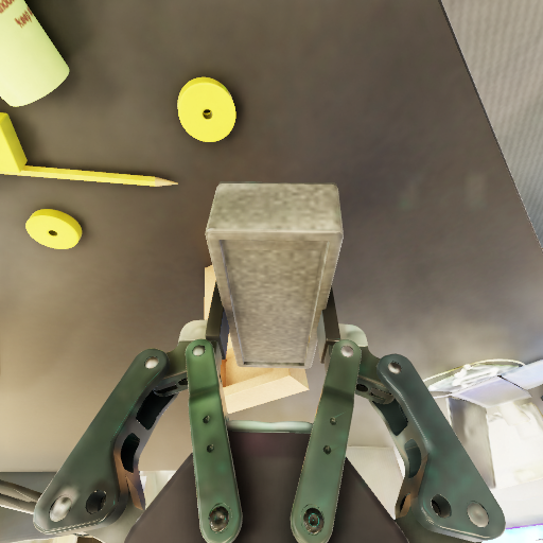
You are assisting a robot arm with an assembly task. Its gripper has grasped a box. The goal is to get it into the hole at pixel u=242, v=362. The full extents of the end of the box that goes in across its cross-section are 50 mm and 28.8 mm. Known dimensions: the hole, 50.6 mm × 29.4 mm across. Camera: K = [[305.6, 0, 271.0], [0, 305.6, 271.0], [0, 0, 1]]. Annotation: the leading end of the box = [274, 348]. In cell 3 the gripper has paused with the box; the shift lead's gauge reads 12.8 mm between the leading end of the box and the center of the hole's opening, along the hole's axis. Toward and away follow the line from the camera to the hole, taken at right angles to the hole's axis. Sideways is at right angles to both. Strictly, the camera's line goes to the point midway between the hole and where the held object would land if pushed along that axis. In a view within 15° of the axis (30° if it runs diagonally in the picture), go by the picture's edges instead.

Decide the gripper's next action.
Tilt the box's back end 16 degrees down in the image and 20 degrees away from the camera, pivoting on its leading end. Twist it 10 degrees counterclockwise, as seen from its back end. Shift the box 21 mm down in the image and 26 mm away from the camera. Then push it straight in.
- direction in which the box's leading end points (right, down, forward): [0.01, 0.60, 0.80]
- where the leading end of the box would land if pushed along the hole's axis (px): [282, 354]
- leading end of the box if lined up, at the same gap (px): [233, 356]
